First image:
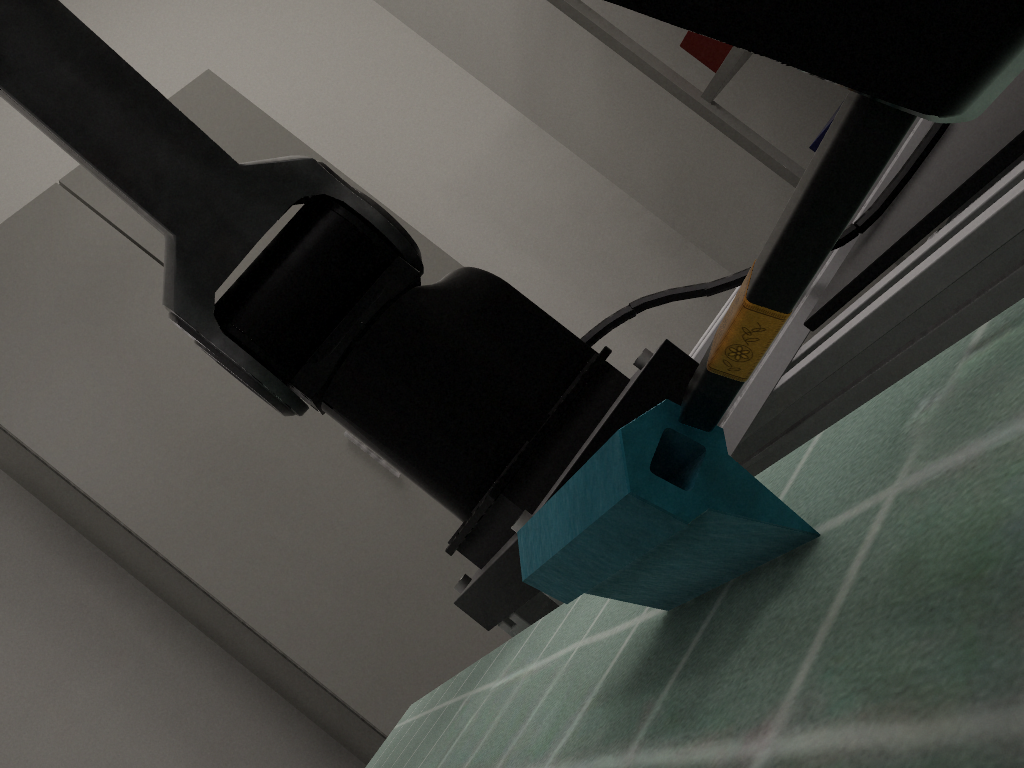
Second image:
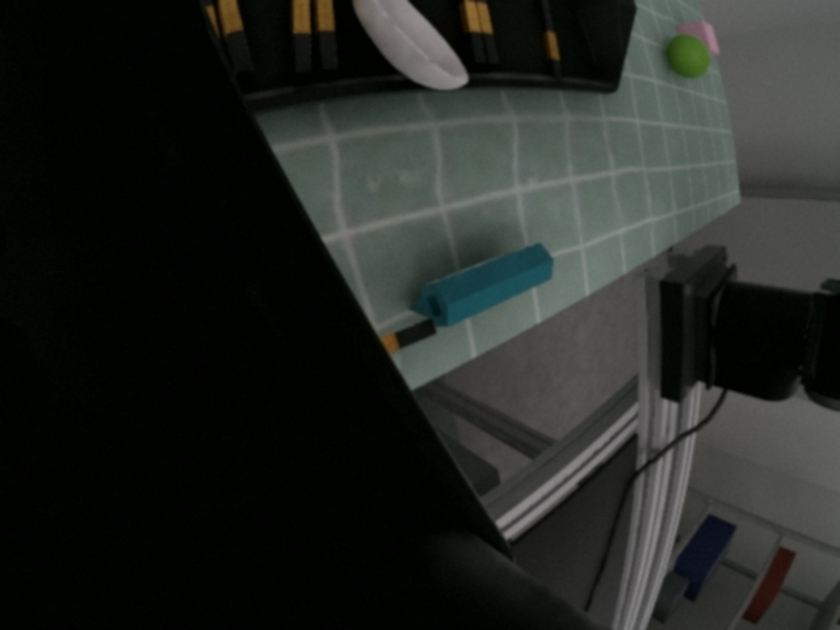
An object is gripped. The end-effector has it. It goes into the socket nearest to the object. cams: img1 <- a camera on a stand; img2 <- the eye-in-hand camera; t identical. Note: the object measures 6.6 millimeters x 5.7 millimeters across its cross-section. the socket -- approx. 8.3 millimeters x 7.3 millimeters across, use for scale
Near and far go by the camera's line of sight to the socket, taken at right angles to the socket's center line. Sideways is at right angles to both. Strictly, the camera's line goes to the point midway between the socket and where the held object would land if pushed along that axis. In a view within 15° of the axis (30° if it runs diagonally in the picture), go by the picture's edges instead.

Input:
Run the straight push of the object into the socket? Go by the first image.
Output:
No. Swing the object's tail end 7.9° toward the bottom of the picture and 7.8° to the far side, pivoting on its leading end. Turn it 5.6° clockwise, as seen from its tail end. Shift the object 3.5 mm toward the bottom of the picture and 5.4 mm to the near side. Then guide it straight in.
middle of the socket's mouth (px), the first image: (678,459)
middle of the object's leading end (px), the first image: (698,410)
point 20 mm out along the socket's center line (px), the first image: (740,408)
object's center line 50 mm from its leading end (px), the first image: (815,214)
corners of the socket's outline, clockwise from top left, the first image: (665,425), (708,447), (691,494), (647,470)
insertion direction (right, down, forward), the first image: [-0.26, 0.40, 0.88]
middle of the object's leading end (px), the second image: (431,326)
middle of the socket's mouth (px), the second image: (434,306)
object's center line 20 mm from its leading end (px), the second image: (388,344)
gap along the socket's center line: 4.4 mm
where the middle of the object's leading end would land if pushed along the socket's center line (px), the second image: (441,322)
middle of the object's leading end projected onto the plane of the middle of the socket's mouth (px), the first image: (686,421)
